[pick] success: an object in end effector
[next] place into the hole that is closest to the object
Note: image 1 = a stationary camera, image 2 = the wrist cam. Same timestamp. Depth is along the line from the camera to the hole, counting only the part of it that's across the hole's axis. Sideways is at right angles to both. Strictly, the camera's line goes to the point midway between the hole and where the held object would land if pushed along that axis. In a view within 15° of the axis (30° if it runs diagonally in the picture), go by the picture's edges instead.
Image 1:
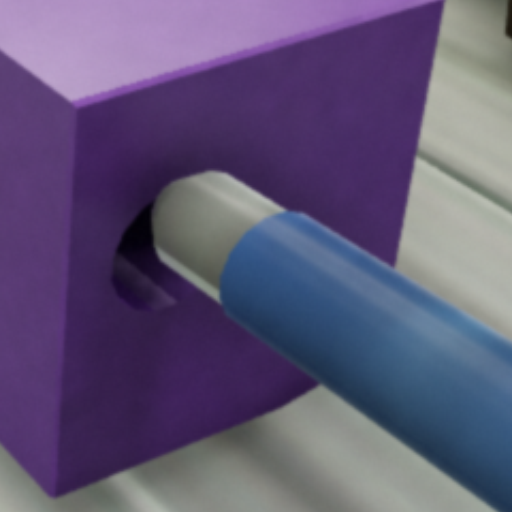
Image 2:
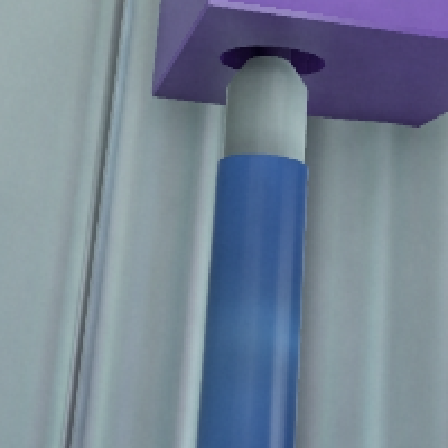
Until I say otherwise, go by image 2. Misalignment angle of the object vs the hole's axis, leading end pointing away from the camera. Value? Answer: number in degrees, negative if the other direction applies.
+4

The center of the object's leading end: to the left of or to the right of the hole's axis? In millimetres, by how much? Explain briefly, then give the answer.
Leading end at (269, 63), hole at (272, 61)
Gap along the axis ≈ 2.1 mm
Pushed straight in, it lands at (270, 45)
Its miss has a component of 3.1 px to the left
Scale that way ≈ 8.55 px/mm
Offset = 3.1 / 8.55 = 0.4 mm
=> 0.4 mm left

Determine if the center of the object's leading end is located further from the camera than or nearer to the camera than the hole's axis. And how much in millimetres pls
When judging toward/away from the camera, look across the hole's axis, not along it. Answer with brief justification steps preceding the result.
Image 2: leading end at (269, 63), hole at (272, 61)
Image 1: leading end at (176, 206), hole at (172, 248)
Let g be the gap along the axis, d the offset away from image 2's camera, and s the offset to the right in image 2
s ≈ -0.4 mm
In image 2 it looks 0.3 mm out along the axis: 0.96 g + 0.28 d = 0.3
In image 1 it looks -3.0 mm across the axis (down is positive): 0.51 d - 0.86 s = -3.0
Solving: g = 2.2 mm, d = -6.6 mm
=> 6.6 mm nearer
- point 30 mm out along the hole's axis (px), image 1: (424, 448)
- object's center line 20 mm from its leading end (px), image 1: (342, 316)
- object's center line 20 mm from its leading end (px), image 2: (258, 238)
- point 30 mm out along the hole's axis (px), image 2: (255, 317)
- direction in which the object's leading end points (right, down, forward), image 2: [0.06, -0.94, 0.34]
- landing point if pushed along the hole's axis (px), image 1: (160, 194)

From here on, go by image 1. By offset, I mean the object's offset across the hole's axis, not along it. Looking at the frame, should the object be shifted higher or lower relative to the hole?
Lower

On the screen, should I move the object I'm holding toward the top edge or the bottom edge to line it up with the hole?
bottom

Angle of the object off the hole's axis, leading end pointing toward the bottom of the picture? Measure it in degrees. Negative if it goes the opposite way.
+3

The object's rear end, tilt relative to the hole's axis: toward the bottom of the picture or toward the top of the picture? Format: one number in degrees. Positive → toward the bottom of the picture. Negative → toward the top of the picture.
-3
